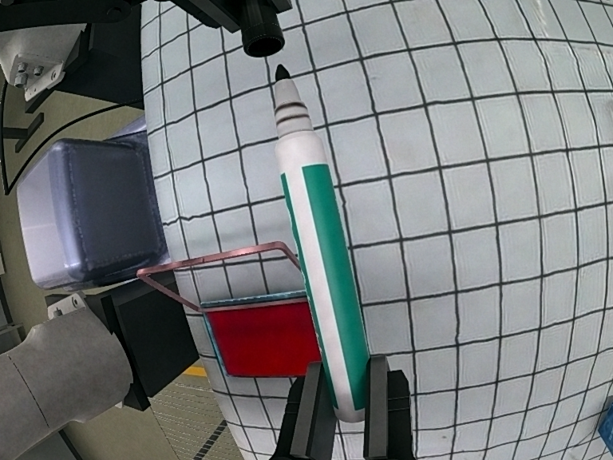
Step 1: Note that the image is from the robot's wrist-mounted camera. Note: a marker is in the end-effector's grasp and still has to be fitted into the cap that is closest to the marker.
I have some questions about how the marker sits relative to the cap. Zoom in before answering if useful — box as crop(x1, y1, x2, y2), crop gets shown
crop(200, 10, 330, 140)
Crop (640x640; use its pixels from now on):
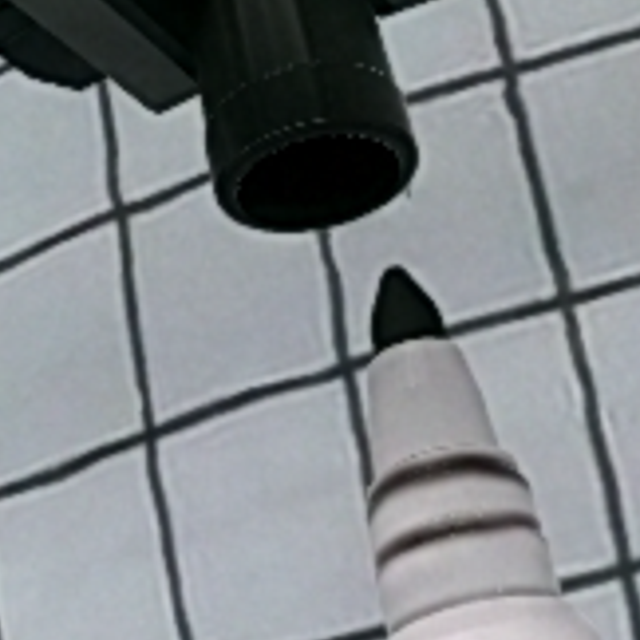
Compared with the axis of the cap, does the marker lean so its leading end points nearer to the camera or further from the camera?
Further
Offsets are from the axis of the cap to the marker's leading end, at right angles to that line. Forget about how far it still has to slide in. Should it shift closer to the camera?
No
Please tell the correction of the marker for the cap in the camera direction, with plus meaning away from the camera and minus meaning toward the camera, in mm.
+3.3 mm
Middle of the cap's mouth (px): (318, 182)
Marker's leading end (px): (392, 270)
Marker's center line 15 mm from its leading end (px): (434, 445)
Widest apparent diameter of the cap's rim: 166 px
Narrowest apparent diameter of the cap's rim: 84 px
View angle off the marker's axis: 59°
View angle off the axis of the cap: 57°
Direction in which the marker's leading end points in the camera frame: [-0.22, -0.98, -0.02]
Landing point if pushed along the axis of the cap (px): (362, 148)
